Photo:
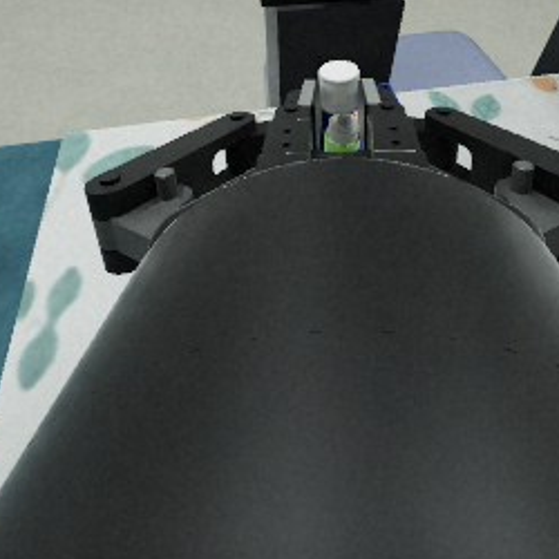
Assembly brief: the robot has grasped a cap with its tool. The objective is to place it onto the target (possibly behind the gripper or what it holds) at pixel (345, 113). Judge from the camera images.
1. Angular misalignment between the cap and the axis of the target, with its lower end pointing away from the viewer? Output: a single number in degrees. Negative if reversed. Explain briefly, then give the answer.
Lower end at [339, 104]
10 mm back along its center line: [339, 85]
If it were straight, that would be at [341, 87]
The difference has a component of 1.9 px away from the viewer
At about 1.45 px/mm, that's 1.9 / 1.45 = 1.3 mm
Its tail end leans asin(1.3 / 10) = 7° that way, so its lower end points toward the viewer
=> -7
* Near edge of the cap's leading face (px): [337, 115]
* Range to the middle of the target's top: 20.2 cm
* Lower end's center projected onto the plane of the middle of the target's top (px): [338, 116]
